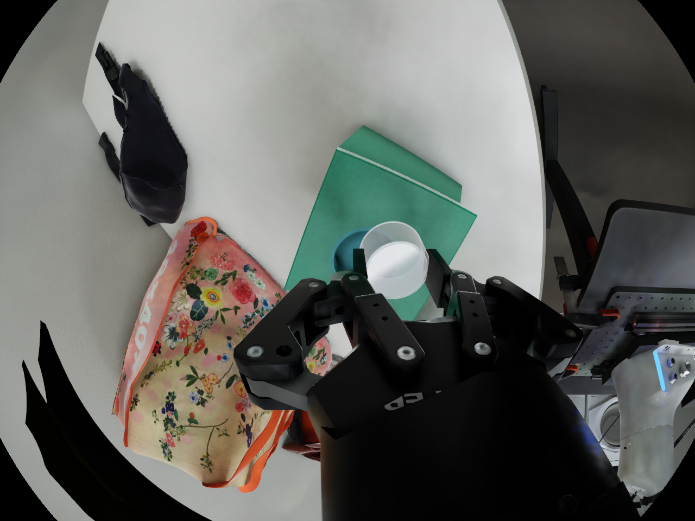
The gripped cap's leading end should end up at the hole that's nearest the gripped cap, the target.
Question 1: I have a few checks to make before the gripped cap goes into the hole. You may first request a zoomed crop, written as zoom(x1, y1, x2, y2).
zoom(310, 130, 500, 320)
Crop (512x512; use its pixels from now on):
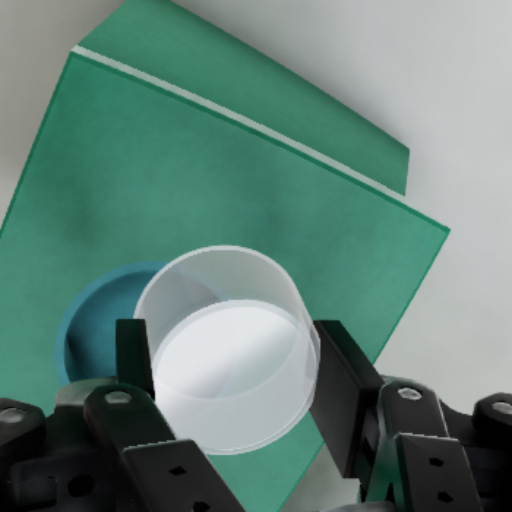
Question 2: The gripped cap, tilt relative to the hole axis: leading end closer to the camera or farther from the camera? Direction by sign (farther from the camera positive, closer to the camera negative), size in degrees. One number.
-3
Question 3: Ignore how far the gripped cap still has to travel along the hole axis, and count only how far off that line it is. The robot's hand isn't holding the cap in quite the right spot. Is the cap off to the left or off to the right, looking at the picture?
It's off to the right.
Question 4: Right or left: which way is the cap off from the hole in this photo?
It's off to the right.
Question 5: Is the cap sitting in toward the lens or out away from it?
in
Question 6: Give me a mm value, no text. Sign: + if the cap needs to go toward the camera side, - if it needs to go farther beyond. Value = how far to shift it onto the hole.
-4.9
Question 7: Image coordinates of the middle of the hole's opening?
[150, 353]
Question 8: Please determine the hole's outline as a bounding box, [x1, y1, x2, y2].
[64, 270, 236, 427]
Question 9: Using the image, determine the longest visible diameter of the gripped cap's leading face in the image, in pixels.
173 px
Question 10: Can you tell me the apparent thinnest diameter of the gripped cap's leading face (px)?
152 px
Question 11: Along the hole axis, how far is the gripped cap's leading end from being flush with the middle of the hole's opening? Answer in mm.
3.7 mm
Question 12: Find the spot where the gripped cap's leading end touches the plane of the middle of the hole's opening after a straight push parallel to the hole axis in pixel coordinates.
[216, 321]
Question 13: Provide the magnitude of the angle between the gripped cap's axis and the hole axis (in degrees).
3 degrees
